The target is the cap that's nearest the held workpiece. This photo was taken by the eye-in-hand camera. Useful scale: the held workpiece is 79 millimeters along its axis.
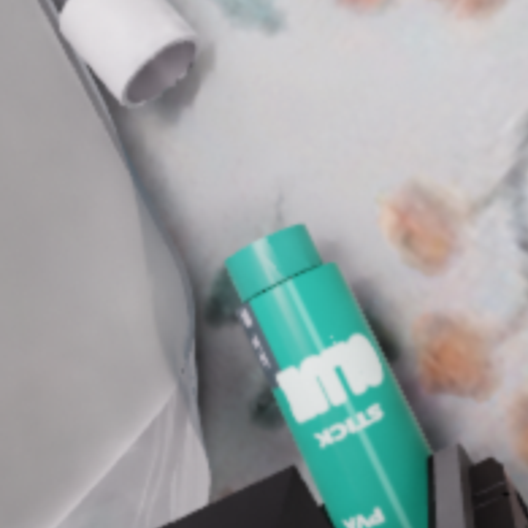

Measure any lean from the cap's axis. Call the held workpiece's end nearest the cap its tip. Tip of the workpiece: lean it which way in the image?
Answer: Left

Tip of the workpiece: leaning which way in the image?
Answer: Right

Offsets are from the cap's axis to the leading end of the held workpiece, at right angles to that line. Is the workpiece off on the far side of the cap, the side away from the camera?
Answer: No

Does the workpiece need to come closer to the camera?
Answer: No.

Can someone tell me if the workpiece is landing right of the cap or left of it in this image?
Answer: It's landing left of it.
